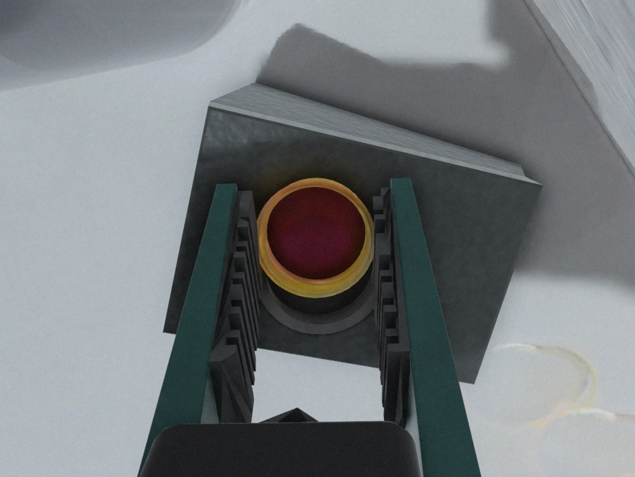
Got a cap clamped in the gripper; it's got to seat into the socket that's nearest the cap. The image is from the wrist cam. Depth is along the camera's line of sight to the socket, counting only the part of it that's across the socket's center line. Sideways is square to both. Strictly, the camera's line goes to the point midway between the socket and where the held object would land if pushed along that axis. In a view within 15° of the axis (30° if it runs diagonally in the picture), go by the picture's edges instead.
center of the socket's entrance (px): (322, 272)
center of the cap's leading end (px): (316, 229)
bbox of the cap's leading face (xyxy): [264, 177, 369, 279]
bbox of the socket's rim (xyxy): [266, 218, 377, 324]
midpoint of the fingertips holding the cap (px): (316, 225)
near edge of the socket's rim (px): (301, 222)
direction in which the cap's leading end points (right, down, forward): [0.04, -0.25, 0.97]
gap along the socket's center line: 4.0 mm
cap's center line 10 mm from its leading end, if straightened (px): (322, 242)
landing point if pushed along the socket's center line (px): (314, 224)
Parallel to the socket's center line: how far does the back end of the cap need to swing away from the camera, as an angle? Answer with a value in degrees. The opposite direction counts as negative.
6.1
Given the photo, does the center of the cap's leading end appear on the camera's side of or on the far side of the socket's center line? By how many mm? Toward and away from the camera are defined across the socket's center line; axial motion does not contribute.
camera's side, 12.2 mm
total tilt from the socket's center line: 10.1°
